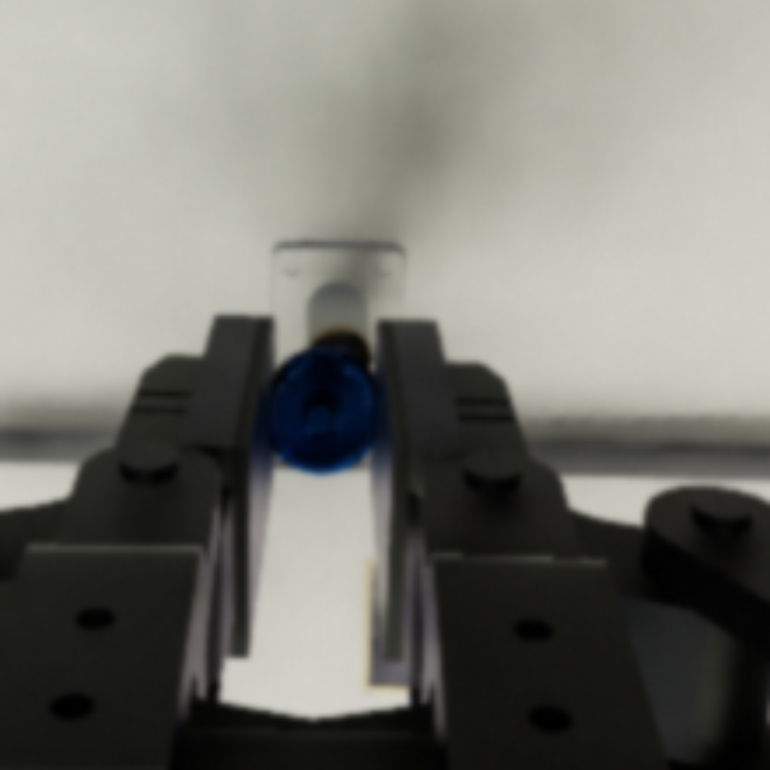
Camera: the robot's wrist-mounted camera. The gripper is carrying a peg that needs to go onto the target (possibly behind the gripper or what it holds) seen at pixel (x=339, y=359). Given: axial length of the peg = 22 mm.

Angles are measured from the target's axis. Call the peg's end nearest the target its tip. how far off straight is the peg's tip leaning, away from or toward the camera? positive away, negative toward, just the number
+21.4°

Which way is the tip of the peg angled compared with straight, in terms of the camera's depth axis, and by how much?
Away from the camera, 21.4°

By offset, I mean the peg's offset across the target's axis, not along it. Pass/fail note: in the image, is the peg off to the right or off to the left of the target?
Off to the left

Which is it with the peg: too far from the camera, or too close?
Too far from the camera, 4.4 mm.

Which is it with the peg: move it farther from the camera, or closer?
Move it closer to the camera, 4.4 mm.
